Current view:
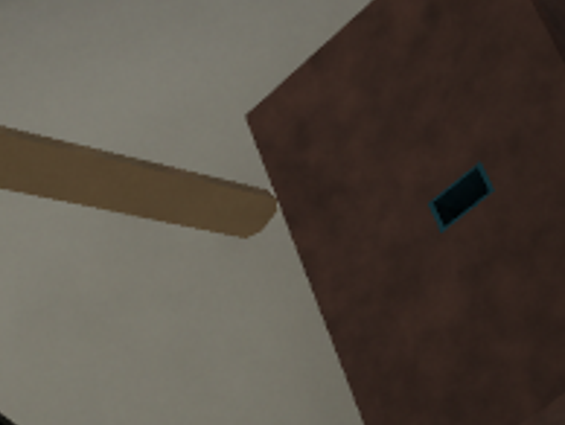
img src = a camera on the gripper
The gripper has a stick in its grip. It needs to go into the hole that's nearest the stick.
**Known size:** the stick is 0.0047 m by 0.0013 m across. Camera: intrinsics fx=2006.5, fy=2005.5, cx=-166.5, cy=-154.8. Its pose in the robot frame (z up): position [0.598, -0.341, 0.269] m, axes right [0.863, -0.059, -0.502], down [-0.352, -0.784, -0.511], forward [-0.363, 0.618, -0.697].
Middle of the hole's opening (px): (460, 197)
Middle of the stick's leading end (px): (265, 216)
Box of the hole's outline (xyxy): [433, 167, 489, 227]
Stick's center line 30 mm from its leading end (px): (70, 173)
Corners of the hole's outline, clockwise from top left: (433, 202), (477, 167), (489, 191), (444, 227)
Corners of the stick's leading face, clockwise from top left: (275, 191), (285, 200), (254, 240), (245, 231)
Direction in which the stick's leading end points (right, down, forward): [0.67, 0.24, 0.70]
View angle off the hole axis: 42°
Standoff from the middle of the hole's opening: 28.5 mm
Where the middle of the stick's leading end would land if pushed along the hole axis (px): (478, 266)
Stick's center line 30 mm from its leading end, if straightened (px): (3, 153)
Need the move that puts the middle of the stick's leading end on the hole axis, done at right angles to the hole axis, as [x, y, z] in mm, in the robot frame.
[0.3, 7.3, 0.5]
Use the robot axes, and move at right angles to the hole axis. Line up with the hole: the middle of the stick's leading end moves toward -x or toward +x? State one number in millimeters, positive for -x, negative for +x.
-0.3
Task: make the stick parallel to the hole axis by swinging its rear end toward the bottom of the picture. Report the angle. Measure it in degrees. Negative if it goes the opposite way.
0
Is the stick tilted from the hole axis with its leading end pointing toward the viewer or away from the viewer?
Away
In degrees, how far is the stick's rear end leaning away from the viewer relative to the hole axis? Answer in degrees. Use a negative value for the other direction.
-16
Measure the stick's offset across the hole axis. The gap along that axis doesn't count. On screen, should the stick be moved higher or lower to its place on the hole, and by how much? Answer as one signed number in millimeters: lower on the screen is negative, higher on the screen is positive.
+6.2 mm
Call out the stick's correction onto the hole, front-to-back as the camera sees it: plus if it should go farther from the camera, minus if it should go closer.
+3.9 mm
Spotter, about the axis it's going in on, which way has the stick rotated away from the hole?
Counterclockwise
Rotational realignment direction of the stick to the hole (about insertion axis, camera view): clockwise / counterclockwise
clockwise
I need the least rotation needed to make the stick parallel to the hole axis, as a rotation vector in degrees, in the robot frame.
[-8, -13, -5]
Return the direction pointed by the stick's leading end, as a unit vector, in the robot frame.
[0.24, 0.20, -0.95]
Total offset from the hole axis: 7.3 mm
